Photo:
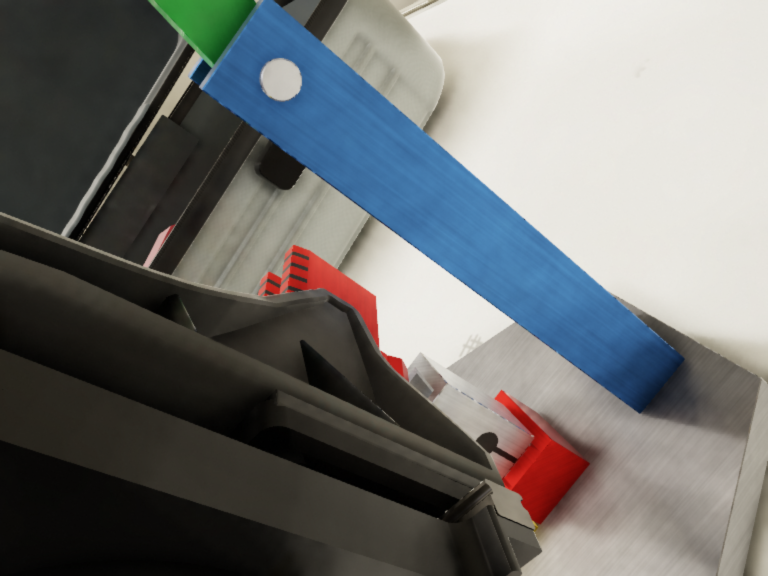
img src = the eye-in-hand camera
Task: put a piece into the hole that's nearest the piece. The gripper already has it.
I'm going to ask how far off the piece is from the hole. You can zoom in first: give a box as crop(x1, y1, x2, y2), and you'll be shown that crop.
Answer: crop(380, 340, 480, 440)
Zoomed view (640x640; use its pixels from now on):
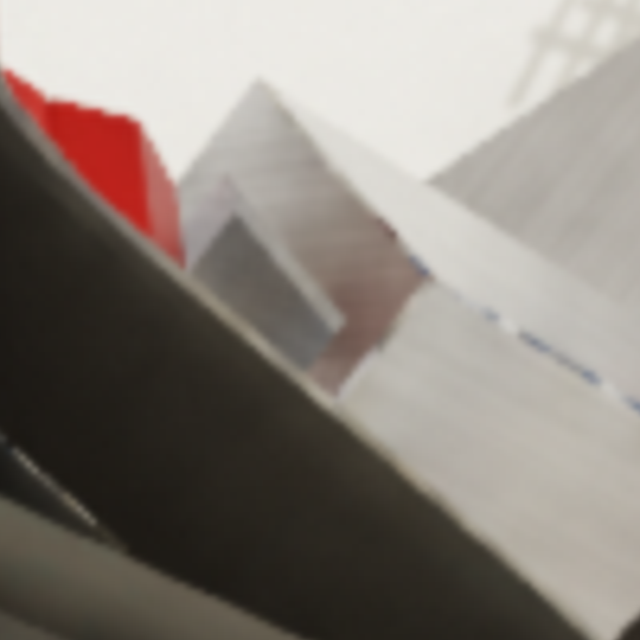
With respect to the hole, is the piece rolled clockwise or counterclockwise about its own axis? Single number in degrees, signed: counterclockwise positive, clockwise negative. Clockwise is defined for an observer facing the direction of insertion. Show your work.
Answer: Across its leading end, its midline runs from (122, 321) to (196, 257)
Matched to the hole, that would run from (126, 332) to (193, 246)
So it's rolled about 20° clockwise
=> -20
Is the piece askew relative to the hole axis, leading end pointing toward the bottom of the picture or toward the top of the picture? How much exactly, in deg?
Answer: Down, 2°
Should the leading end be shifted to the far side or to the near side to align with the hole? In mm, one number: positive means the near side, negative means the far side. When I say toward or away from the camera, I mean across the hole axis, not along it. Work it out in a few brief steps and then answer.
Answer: Leading end at (159, 289), hole at (213, 334)
Gap along the axis ≈ 6.4 mm
Pushed straight in, it lands at (250, 343)
Its miss has a component of 36.4 px to the near side
Scale that way ≈ 11.86 px/mm
Offset = 36.4 / 11.86 = 3.1 mm
=> -3.1
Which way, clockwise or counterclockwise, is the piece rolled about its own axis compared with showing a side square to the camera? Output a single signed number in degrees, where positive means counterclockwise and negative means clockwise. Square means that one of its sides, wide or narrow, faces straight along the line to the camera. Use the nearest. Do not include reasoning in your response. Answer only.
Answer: -33
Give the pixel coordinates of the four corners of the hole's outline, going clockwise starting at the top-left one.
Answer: (222, 186), (334, 324), (204, 491), (100, 343)
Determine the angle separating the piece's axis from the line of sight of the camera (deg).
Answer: 60°
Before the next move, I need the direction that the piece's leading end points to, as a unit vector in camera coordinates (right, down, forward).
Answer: [0.75, 0.52, 0.41]
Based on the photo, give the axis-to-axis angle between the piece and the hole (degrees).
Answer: 5°
